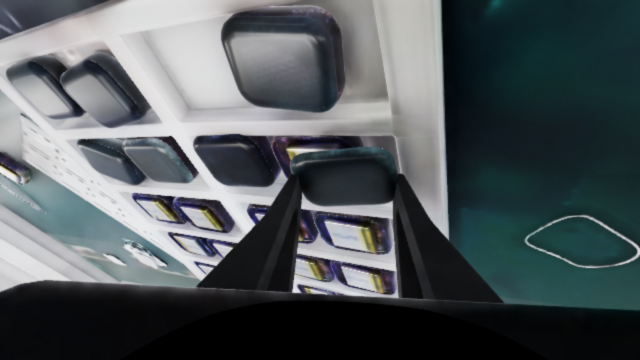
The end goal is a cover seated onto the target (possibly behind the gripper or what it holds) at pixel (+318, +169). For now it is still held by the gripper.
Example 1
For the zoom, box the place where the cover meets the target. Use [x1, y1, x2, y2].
[240, 60, 470, 290]
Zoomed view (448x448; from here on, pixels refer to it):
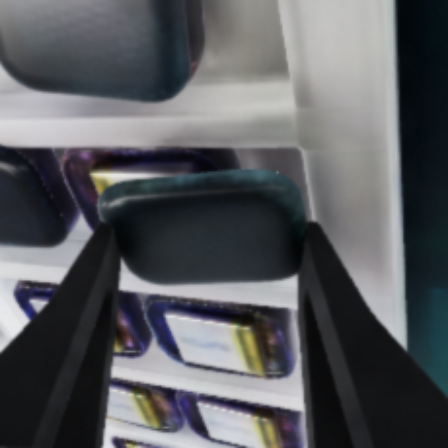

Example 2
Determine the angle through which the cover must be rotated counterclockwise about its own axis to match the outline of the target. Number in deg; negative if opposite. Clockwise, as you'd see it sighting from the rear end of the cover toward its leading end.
3

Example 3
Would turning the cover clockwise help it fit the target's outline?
No.

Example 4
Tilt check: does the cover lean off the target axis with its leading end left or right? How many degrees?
13 deg left

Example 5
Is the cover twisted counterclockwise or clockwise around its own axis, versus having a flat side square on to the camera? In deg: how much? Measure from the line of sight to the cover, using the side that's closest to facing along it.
16 deg counterclockwise

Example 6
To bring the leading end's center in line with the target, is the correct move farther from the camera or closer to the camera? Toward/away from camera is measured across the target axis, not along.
Farther

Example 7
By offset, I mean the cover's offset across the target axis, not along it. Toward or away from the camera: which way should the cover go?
Away from the camera
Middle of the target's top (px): (152,212)
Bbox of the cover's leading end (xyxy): [84, 163, 314, 281]
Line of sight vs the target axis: 50 deg
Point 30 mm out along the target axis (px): (106,303)
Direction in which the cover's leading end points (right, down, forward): [0.13, -0.79, 0.60]
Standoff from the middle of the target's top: 8.6 mm
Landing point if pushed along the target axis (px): (215,205)
